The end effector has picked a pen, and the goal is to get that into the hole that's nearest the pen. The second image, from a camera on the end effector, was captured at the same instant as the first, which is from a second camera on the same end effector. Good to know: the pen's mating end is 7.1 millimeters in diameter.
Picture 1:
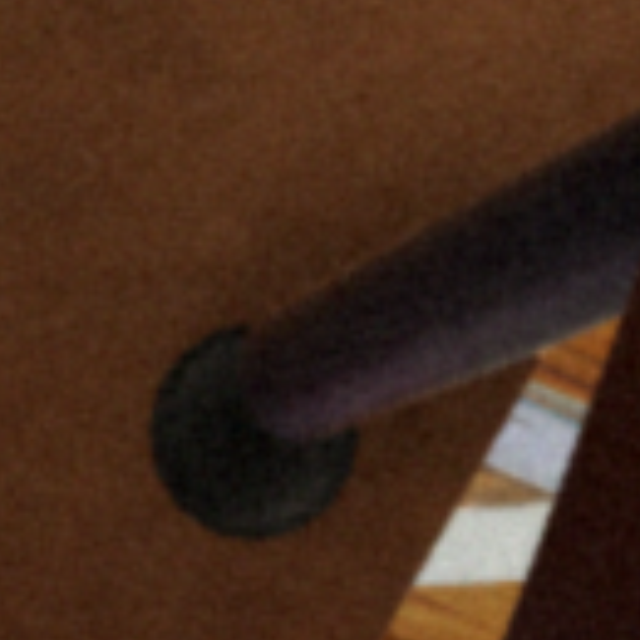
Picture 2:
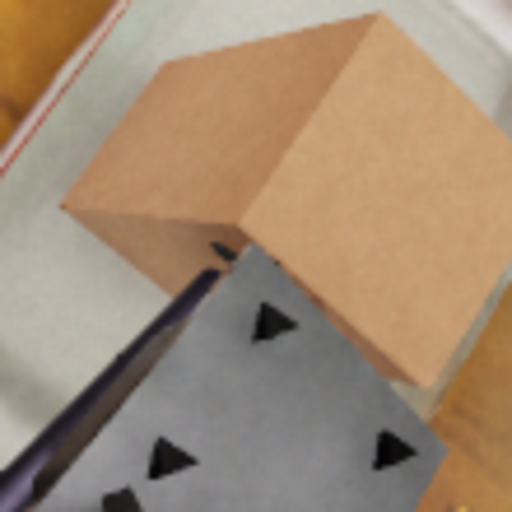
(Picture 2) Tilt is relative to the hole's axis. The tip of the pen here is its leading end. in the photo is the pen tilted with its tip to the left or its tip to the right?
right
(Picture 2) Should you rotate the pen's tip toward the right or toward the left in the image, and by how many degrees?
Toward the left, 8°
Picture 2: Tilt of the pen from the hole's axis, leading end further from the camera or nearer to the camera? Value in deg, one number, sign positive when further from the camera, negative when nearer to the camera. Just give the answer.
0
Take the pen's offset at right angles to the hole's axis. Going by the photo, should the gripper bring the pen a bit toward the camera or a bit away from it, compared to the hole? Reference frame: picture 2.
A bit toward the camera, 1.9 mm.
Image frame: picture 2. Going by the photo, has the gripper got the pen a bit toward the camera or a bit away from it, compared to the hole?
A bit away from the camera, 1.9 mm.
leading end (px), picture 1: (288, 377)
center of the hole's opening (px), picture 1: (256, 429)
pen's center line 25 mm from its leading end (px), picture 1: (562, 245)
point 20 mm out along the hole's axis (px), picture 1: (399, 321)
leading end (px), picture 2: (223, 278)
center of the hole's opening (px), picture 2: (237, 261)
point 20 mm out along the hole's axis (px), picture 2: (162, 367)
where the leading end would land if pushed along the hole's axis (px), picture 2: (234, 262)
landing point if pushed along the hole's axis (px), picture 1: (269, 392)
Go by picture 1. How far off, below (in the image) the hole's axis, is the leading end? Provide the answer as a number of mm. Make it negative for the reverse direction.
-1.9
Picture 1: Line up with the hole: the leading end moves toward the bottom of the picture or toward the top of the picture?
down
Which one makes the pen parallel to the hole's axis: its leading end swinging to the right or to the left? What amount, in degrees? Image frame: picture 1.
right, 8°
